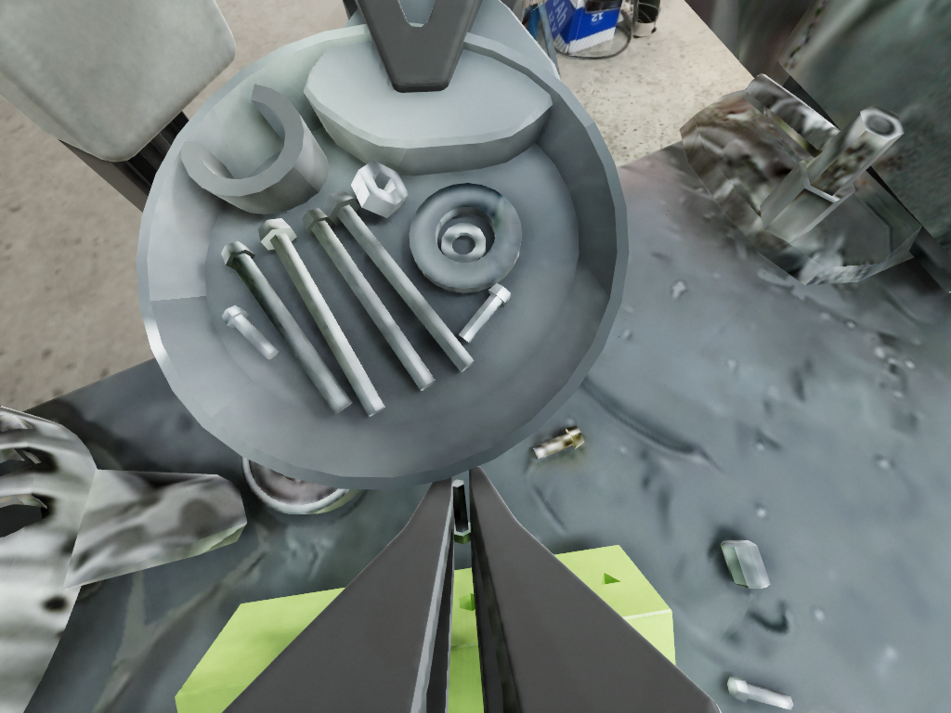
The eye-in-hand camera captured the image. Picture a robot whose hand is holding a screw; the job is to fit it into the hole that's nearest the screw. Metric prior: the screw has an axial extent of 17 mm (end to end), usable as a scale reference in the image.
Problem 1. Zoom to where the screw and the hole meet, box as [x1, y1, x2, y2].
[340, 450, 560, 670]
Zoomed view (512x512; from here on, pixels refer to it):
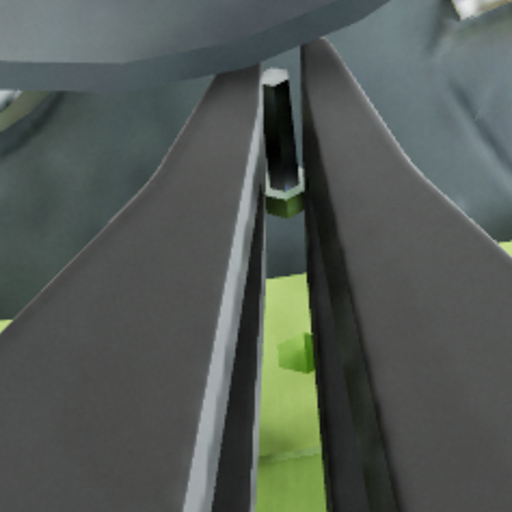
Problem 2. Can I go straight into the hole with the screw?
No. Swing the screw's back end 8 degrees to the far side, pivoting on its leading end. Shift the screw 0.7 mm to the far side. Then slide it straight in.
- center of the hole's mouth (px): (305, 352)
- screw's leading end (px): (287, 203)
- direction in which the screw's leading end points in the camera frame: [0.09, 0.97, 0.23]
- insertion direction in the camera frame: [0.11, 0.99, 0.09]
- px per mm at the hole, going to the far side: 5.7
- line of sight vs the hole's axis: 54 degrees
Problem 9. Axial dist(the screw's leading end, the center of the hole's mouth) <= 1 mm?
no
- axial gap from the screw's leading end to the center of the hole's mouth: 19.3 mm
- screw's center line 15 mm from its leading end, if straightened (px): (272, 80)
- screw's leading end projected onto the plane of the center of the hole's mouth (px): (304, 357)
